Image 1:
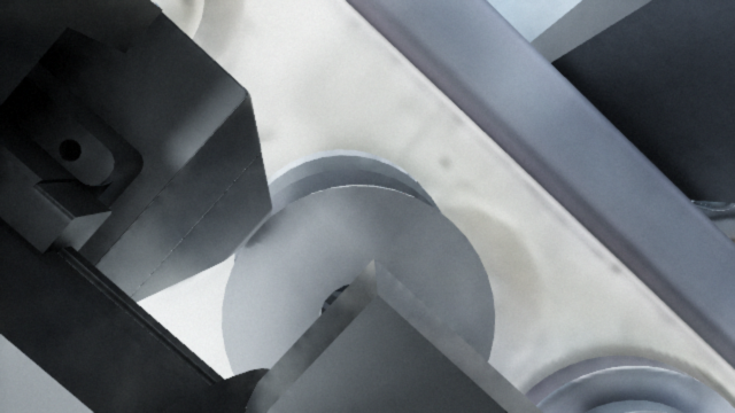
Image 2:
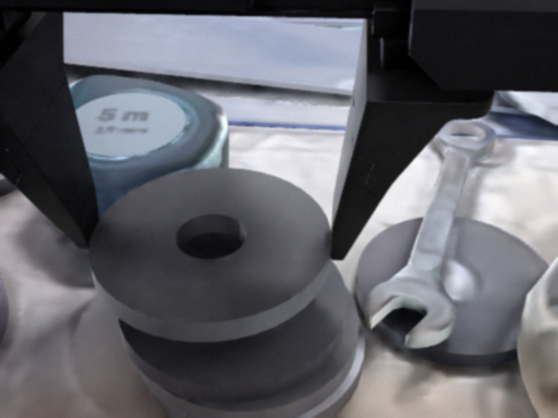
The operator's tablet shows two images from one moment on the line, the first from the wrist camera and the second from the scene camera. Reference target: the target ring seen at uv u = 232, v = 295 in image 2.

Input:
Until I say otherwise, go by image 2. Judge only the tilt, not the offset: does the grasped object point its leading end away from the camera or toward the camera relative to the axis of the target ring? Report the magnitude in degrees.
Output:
toward, 1°
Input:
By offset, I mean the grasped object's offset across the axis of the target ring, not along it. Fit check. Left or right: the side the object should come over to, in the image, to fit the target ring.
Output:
Right
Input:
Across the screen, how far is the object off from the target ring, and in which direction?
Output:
5.5 mm to the left
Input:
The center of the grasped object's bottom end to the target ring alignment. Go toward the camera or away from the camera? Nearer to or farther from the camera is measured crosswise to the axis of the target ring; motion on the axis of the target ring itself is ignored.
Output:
toward
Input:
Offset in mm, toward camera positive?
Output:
-2.3 mm
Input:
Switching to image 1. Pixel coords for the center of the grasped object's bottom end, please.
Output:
(359, 313)
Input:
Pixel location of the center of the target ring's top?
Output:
(348, 284)
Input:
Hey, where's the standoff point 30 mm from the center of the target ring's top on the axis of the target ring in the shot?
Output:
(345, 310)
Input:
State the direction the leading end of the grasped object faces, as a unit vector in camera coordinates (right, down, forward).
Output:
[-0.01, -0.08, 1.00]
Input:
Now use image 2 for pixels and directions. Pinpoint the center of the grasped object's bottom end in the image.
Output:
(212, 254)
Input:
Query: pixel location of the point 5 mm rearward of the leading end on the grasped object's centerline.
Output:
(211, 242)
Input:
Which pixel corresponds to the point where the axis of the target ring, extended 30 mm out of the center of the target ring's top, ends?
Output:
(228, 224)
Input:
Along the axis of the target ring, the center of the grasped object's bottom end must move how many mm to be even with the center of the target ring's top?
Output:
16.3 mm
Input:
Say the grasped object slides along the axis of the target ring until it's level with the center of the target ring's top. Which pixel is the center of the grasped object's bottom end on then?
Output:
(215, 291)
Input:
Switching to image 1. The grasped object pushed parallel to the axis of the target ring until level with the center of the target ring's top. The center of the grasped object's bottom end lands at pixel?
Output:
(359, 299)
